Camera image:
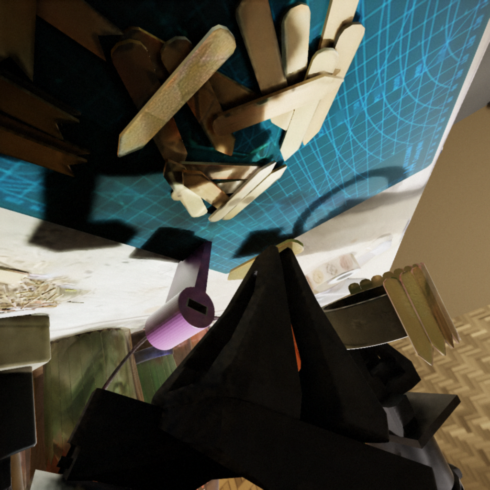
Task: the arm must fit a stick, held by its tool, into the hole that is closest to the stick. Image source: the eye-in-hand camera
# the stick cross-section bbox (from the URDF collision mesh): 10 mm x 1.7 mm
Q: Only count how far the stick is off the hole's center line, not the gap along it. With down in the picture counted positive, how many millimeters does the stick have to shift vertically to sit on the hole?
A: 3.4 mm
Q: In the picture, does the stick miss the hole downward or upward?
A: It misses upward in the picture.
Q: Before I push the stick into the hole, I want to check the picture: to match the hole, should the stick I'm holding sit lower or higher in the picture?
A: lower
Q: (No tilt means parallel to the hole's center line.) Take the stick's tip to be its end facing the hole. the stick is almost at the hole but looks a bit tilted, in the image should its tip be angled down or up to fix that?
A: its tip should be angled down.
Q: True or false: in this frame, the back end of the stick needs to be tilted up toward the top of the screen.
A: True
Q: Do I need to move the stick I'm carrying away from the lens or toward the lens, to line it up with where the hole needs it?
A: I need to move it toward the lens.
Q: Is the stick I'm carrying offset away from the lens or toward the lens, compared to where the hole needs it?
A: It's offset away from the lens.
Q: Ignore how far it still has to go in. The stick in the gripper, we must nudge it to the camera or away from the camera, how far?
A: To the camera, 3.8 mm.
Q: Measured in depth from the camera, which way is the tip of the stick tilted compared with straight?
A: Away from the camera
